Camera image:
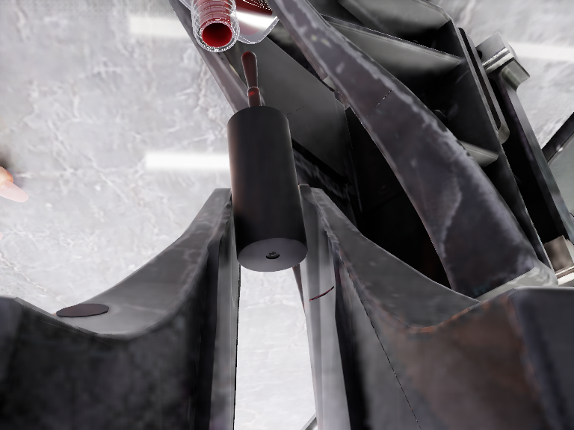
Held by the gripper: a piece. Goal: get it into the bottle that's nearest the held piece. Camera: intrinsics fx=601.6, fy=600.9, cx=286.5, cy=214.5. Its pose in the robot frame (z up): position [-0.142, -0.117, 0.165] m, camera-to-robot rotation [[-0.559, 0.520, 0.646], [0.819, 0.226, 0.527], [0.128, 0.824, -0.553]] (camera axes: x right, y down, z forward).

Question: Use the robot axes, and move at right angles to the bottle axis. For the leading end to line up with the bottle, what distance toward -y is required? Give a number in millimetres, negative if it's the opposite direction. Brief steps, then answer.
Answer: Move to the right ≈ -7.5 mm, along [-0.58, 0.82, 0.00]
Move further from the camera ≈ -7.2 mm, along [0.82, 0.58, 0.00]
y: -7.5 × 0.82 + -7.2 × 0.58 = -10.3 mm
Answer: 10.3
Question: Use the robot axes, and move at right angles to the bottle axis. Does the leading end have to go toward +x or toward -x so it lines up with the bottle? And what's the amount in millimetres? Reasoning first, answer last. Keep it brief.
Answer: Move to the right ≈ -7.5 mm, along [-0.58, 0.82, 0.00]
Move further from the camera ≈ -7.2 mm, along [0.82, 0.58, 0.00]
x: -7.5 × -0.58 + -7.2 × 0.82 = -1.6 mm
Answer: -x, 1.6 mm
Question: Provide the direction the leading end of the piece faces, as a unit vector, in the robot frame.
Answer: [-0.02, 0.00, -1.00]
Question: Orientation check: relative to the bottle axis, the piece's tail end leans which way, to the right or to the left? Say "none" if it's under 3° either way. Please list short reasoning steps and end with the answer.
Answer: Leading end at x=248, y=55
50 mm back along its center line: x=266, y=213
If it were straight, that would be at x=269, y=210
The difference has a component of 3.1 px to the left
At about 4.57 px/mm, that's 3.1 / 4.57 = 0.7 mm
Its tail end leans asin(0.7 / 50) = 1° that way, so its leading end points to the right
Answer: none
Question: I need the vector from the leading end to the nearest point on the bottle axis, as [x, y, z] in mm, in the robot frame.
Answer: [-1.6, -10.3, 0.0]
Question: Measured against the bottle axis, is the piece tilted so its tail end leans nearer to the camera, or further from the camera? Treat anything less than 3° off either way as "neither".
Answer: neither
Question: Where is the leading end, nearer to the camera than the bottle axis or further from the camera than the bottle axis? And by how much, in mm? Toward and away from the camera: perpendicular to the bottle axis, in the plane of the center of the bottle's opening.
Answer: Further, 7.2 mm
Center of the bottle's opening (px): x=217, y=35
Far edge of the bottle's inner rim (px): x=218, y=46
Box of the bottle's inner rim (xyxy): [202, 23, 231, 46]
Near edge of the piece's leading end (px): x=248, y=49
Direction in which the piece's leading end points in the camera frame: [-0.11, -0.84, 0.54]
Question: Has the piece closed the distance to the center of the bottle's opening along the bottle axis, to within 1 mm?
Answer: Yes
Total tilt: 1°
